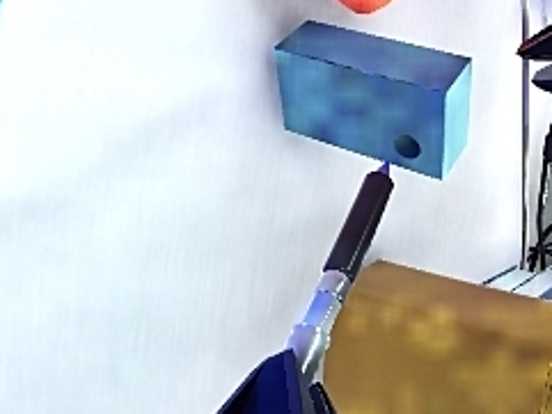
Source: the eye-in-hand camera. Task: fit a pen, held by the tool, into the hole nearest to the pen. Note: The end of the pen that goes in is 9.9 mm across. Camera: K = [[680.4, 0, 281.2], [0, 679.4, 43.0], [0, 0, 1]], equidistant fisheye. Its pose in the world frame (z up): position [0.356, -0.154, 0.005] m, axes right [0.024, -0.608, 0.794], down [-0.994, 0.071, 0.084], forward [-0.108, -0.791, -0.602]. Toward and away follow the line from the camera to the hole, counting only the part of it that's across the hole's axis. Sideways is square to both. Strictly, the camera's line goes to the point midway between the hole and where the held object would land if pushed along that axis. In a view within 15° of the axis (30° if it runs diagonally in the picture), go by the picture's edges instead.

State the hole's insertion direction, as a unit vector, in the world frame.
[0.40, -0.91, 0.00]
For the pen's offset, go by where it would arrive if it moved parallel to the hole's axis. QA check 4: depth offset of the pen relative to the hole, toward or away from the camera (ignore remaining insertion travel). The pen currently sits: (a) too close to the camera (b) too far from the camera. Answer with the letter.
a
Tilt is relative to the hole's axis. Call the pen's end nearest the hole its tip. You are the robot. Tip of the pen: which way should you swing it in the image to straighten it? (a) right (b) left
a
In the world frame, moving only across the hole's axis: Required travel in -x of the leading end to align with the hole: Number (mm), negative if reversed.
4.1
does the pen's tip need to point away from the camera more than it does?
no
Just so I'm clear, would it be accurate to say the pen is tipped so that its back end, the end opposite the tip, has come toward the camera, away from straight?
Yes
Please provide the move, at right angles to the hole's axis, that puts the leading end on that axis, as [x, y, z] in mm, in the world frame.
[-4.1, -1.8, -0.9]
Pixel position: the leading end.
x=387, y=161
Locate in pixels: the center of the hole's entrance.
x=406, y=146
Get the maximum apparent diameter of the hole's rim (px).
30 px
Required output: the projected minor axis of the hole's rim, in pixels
21 px
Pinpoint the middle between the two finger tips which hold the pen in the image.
x=287, y=378
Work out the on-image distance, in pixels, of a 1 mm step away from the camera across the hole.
2.0
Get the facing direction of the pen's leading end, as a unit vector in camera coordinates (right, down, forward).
[0.38, -0.50, 0.78]
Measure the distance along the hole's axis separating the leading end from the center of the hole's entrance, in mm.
14.9 mm
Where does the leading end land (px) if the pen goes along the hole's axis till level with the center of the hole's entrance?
x=407, y=136
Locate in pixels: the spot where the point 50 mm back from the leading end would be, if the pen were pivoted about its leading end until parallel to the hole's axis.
x=305, y=262
